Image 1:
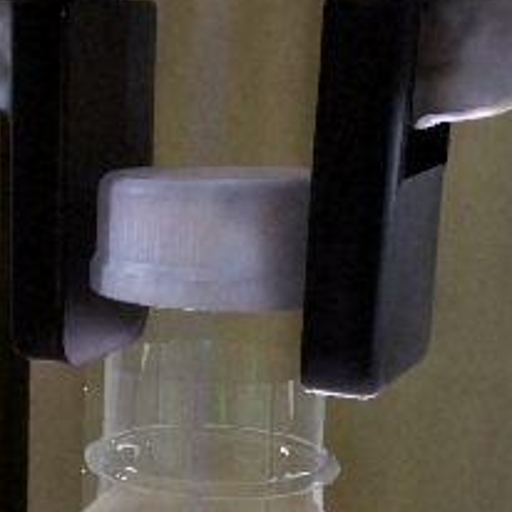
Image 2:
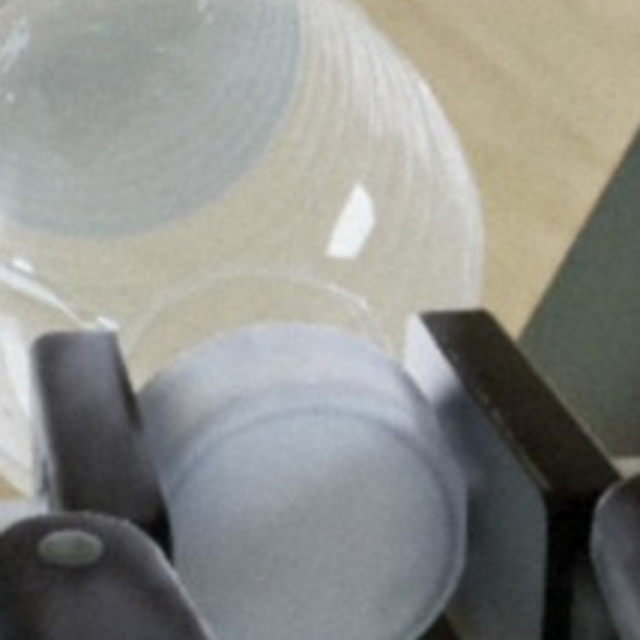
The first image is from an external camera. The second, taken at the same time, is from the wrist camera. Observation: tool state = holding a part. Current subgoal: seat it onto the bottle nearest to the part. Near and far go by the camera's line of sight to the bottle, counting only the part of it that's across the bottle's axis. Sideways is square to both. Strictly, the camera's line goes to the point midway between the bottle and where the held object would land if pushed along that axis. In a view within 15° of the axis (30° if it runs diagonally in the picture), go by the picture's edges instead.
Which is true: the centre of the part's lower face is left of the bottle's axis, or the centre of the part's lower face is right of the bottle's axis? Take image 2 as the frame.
left
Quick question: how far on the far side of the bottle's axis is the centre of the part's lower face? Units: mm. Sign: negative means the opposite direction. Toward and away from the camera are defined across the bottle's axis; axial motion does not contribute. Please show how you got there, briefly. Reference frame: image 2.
Image 2: leading end at [273, 479], bottle at [252, 407]
Image 1: leading end at [225, 289], bottle at [210, 448]
Let g be the gap along the axis, d the offset away from image 2's camera, and s the offset to the right in image 2
s ≈ -0.8 mm
In image 2 it looks 6.1 mm out along the axis: 0.45 g + 0.89 d = 6.1
In image 1 it looks 16.8 mm out along the axis: 0.97 g + 0.25 d = 16.8
Solving: g = 17.9 mm, d = -2.2 mm
Answer: -2.2
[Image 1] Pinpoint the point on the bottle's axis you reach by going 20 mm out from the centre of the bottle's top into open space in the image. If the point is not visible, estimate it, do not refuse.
[219, 267]
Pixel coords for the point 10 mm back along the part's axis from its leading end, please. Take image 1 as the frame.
[229, 194]
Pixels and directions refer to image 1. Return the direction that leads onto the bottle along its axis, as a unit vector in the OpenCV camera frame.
[0.00, 0.97, 0.24]
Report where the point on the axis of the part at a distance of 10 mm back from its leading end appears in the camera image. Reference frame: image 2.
[297, 536]
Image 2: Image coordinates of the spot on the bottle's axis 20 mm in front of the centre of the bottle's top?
[295, 508]
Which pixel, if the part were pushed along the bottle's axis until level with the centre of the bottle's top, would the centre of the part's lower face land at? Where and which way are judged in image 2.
[236, 390]
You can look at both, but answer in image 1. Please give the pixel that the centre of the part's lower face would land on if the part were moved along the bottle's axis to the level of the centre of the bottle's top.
[217, 454]
